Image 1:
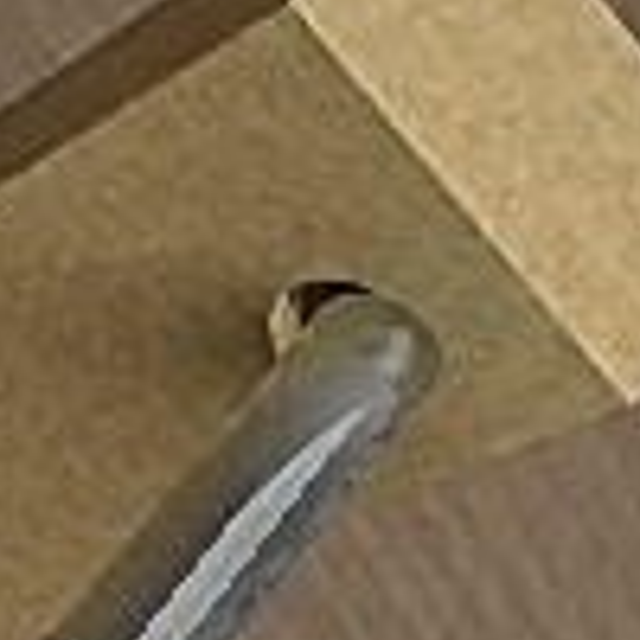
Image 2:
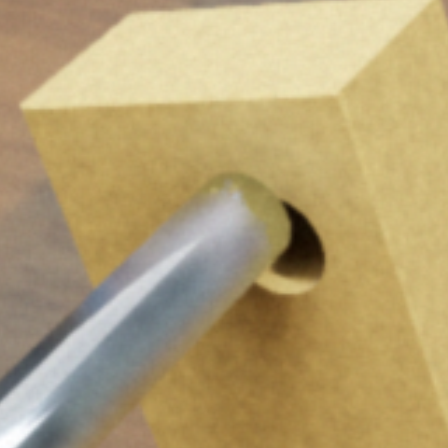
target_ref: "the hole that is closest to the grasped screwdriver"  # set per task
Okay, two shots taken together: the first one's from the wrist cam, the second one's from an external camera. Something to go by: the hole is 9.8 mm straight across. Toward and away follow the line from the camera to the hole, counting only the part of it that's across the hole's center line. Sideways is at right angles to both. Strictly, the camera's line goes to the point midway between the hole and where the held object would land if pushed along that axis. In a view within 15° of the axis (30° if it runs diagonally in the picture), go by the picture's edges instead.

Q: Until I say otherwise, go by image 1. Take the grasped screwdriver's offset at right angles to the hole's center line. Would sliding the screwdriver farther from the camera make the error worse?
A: No
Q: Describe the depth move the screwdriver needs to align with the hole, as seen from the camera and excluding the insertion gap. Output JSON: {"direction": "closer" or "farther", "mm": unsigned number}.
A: {"direction": "farther", "mm": 3.6}
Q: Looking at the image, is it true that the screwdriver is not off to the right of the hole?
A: No
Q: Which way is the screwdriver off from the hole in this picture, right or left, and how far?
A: Right, 1.7 mm
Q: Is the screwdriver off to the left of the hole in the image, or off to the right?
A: It's off to the right.
